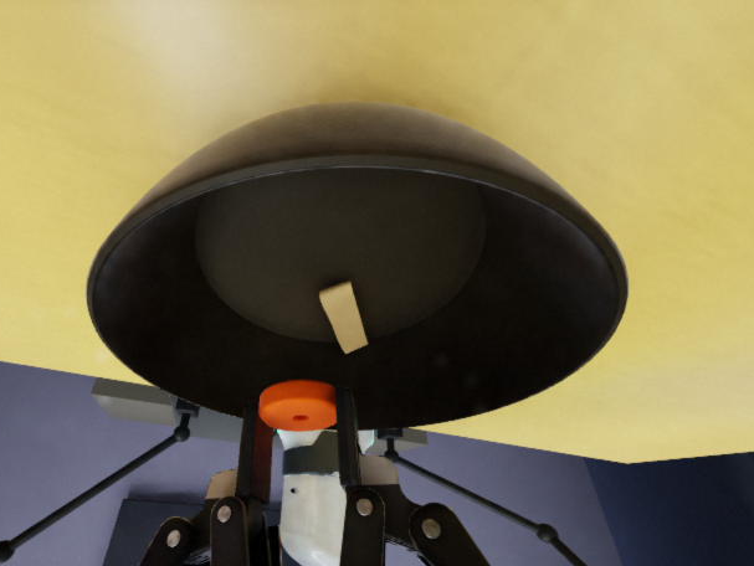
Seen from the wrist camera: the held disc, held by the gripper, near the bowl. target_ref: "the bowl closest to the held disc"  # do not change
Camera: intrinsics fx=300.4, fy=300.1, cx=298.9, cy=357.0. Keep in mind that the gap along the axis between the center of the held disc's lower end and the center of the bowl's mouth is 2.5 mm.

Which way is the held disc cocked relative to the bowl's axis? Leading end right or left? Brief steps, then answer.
Leading end at (300, 397)
10 mm back along its center line: (300, 418)
If it were straight, that would be at (299, 419)
The difference has a component of 1.8 px right
At about 2.3 px/mm, that's 1.8 / 2.3 = 0.8 mm
Its back end leans asin(0.8 / 10) = 5° that way, so its leading end points left
=> left

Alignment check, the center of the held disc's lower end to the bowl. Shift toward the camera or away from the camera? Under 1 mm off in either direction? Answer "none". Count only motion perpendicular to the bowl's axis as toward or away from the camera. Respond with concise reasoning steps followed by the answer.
Leading end at (300, 397), bowl at (330, 377)
Gap along the axis ≈ 2.5 mm
Pushed straight in, it lands at (300, 392)
Its miss has a component of 15.6 px away from the camera
Scale that way ≈ 0.89 px/mm
Offset = 15.6 / 0.89 = 17.5 mm
=> toward

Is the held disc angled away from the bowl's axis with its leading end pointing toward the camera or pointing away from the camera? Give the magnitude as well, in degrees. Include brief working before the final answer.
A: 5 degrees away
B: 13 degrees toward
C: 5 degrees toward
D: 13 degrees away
If it were straight, the held disc would be seen about 70° from end-on
It's seen about 65° from end-on
Its back end leans 70 - 65 = 5° toward the camera, so its leading end points away from the camera
=> A

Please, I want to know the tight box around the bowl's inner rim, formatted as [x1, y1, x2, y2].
[95, 169, 613, 429]

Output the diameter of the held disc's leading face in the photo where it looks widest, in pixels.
81

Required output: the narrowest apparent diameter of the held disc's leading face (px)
35

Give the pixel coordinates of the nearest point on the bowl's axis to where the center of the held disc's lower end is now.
(330, 383)
